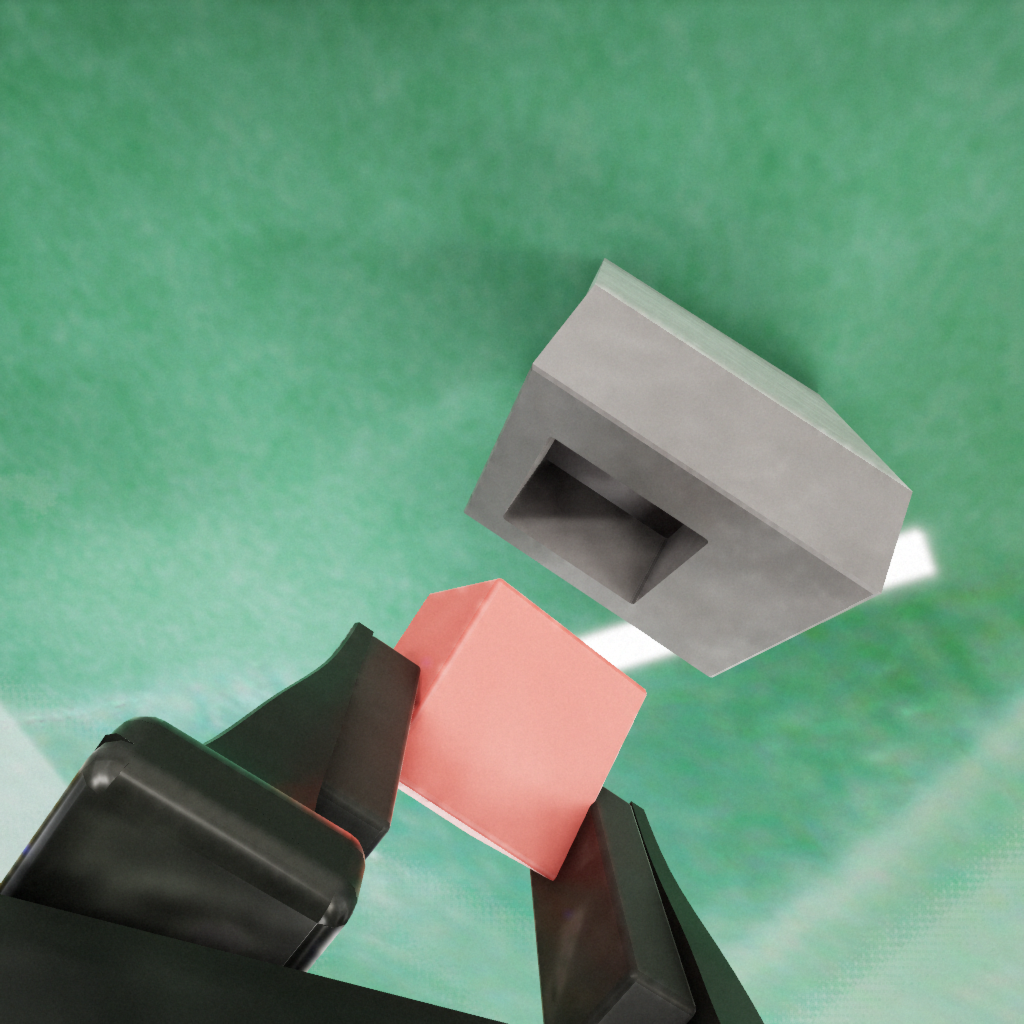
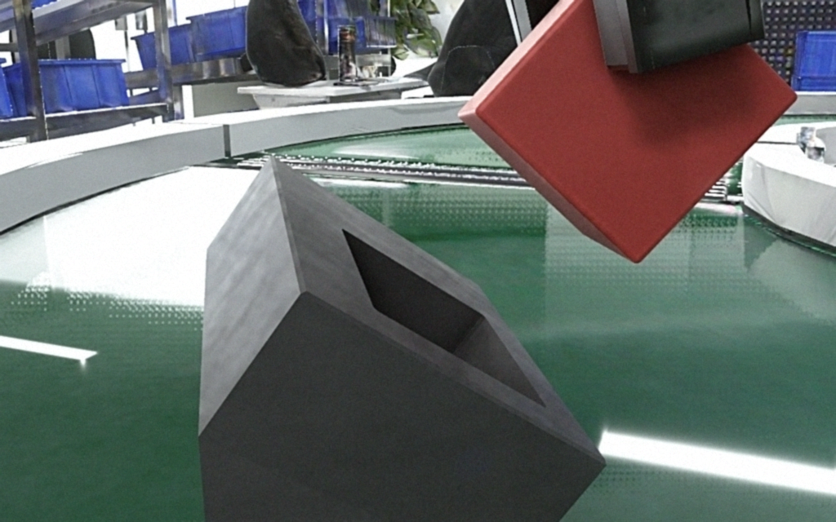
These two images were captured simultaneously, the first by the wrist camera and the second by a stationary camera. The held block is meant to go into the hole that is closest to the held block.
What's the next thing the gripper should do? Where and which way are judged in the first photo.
Tilt the held block's rear end 8 degrees toward the viewer, pivoting on its leading end. Twist it 17 degrees anticlockwise, as seen from its rear end. Then push it straight in.

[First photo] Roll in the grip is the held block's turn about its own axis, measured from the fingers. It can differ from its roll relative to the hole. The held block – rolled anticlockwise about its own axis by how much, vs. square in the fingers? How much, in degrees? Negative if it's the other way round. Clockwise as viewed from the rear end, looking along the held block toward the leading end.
-7

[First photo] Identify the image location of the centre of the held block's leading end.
(531, 637)

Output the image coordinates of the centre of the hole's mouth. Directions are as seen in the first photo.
(595, 528)

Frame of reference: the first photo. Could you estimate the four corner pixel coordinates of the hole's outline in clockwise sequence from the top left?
(549, 435), (710, 541), (632, 605), (502, 517)

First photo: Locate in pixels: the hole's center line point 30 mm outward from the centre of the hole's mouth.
(527, 640)

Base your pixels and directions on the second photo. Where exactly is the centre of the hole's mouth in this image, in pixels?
(438, 312)

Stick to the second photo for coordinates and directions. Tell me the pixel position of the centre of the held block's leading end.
(537, 182)

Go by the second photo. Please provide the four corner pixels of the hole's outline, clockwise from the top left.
(341, 227), (484, 315), (548, 409), (374, 309)

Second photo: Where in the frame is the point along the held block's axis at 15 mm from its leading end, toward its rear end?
(597, 118)

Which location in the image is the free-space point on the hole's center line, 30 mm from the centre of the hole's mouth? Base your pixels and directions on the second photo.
(540, 178)

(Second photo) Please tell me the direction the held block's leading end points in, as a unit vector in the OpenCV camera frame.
[-0.67, 0.73, 0.10]

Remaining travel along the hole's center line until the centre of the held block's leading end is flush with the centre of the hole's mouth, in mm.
29.1 mm

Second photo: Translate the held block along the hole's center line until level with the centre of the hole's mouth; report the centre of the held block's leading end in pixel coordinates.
(438, 312)

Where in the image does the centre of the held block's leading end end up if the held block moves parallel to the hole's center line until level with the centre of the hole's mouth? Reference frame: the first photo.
(596, 529)

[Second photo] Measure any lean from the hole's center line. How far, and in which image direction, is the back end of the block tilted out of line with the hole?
6° to the right

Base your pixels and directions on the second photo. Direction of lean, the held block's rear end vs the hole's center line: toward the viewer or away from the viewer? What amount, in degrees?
away, 5 degrees
